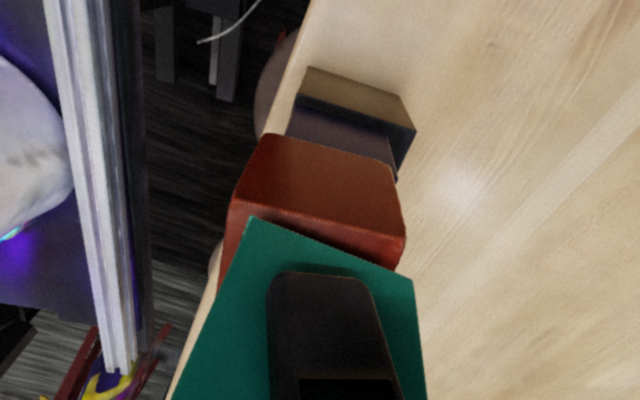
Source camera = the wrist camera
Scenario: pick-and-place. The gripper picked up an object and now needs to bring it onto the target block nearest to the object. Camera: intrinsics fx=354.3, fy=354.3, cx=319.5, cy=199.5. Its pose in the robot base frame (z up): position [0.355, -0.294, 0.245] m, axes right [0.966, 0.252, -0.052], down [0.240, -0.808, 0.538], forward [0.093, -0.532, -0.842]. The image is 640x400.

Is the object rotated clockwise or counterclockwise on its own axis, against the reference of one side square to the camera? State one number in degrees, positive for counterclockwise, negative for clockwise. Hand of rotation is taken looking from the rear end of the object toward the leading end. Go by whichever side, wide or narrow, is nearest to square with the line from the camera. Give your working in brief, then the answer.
Across its leading end, its midline runs from (225, 269) to (373, 324)
Square to the camera, that would run from (223, 281) to (380, 314)
So it's rolled about 13° clockwise
=> -13

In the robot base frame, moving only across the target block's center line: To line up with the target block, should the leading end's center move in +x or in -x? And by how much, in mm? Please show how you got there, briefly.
Move right ≈ -0.7 mm, along [0.99, 0.14, 0.00]
Move away from the camera ≈ 2.5 mm, along [0.14, -0.99, 0.00]
x: -0.7 × 0.99 + 2.5 × 0.14 = -0.3 mm
=> -x, 0.3 mm

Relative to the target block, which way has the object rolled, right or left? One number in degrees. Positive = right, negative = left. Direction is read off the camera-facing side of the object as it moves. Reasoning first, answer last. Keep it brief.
Across its leading end, its midline runs from (225, 269) to (373, 324)
Matched to the target block, that would run from (223, 276) to (378, 318)
So it's rolled about 8° right
=> +8

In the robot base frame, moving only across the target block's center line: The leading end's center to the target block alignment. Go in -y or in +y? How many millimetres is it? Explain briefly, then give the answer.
Move right ≈ -0.7 mm, along [0.99, 0.14, 0.00]
Move away from the camera ≈ 2.5 mm, along [0.14, -0.99, 0.00]
y: -0.7 × 0.14 + 2.5 × -0.99 = -2.6 mm
=> -y, 2.6 mm

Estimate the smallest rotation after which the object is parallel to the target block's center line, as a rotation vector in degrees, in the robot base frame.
[-4, 3, 0]

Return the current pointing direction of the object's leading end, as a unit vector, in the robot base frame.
[0.06, 0.07, -1.00]

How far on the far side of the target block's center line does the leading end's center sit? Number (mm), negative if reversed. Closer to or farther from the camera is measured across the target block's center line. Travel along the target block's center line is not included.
-2.5

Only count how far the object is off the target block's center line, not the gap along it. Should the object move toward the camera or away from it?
away

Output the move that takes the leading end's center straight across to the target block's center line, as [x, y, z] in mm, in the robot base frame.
[-0.3, -2.6, 0.0]

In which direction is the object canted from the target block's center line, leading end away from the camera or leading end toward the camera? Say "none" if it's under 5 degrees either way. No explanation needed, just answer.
none

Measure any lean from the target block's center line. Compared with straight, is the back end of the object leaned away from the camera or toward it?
Away from the camera

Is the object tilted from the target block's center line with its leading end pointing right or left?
right

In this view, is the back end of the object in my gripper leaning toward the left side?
Yes
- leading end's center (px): (301, 297)
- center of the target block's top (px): (301, 283)
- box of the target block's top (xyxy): [210, 196, 411, 348]
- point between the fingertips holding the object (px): (277, 332)
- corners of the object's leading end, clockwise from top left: (246, 212), (415, 278), (342, 360), (209, 313)
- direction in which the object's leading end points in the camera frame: [0.13, -0.58, 0.81]
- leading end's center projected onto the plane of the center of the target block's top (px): (304, 278)
